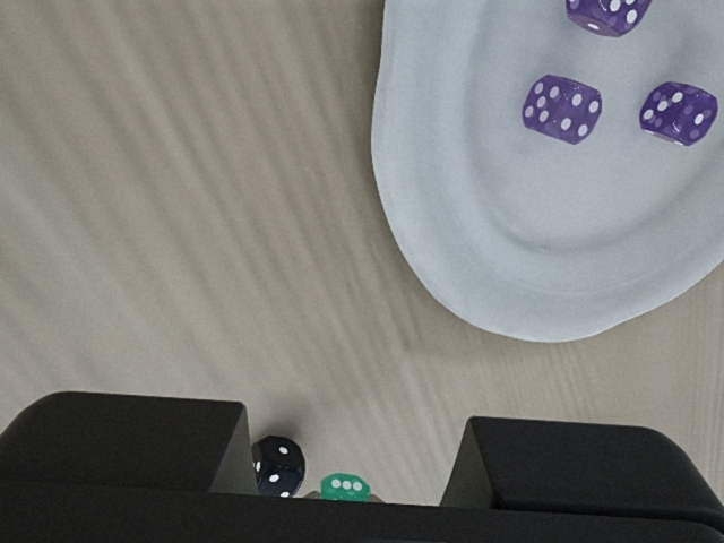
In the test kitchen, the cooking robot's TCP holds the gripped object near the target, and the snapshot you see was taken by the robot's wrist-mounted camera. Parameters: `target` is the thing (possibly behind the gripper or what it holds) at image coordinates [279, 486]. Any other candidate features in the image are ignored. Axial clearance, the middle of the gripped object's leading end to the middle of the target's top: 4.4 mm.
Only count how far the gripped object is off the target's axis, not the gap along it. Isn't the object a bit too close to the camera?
No
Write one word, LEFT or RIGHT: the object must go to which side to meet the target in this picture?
LEFT
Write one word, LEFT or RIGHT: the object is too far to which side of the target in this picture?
RIGHT
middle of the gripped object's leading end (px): (343, 485)
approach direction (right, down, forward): [-0.36, -0.44, 0.82]
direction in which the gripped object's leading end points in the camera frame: [0.03, -0.59, 0.81]
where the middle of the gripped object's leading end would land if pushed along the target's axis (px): (338, 474)
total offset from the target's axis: 17.8 mm
